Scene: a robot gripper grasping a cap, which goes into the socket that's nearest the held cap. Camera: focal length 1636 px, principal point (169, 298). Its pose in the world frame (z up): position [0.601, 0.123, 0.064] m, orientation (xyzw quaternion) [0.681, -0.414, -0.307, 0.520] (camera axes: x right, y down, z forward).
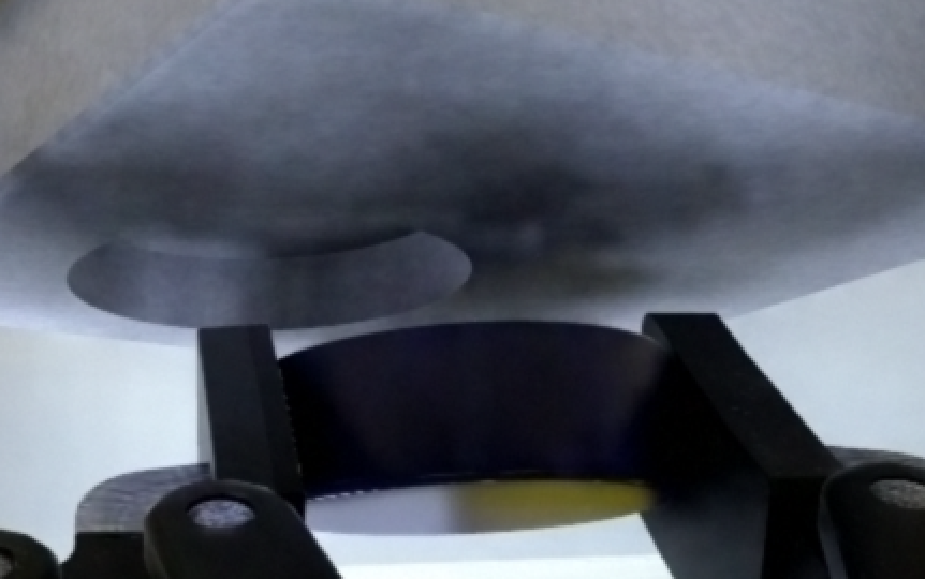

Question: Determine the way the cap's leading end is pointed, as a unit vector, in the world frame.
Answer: [0.00, 0.02, -1.00]
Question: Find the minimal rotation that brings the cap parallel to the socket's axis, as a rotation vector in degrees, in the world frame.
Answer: [-1, 0, 0]
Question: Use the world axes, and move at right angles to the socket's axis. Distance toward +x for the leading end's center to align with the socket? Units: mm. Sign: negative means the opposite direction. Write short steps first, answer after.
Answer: Move to the right ≈ -18.7 mm, along [0.57, -0.82, 0.00]
Move further from the camera ≈ -1.9 mm, along [-0.82, -0.57, 0.00]
x: -18.7 × 0.57 + -1.9 × -0.82 = -9.1 mm
So: -9.1
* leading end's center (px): (458, 369)
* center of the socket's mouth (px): (267, 280)
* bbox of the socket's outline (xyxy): [68, 216, 470, 330]
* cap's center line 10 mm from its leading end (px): (465, 468)
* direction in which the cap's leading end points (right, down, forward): [-0.03, -0.96, 0.27]
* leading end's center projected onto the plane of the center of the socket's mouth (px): (452, 277)
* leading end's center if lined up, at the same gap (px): (270, 373)
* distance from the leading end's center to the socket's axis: 18.8 mm
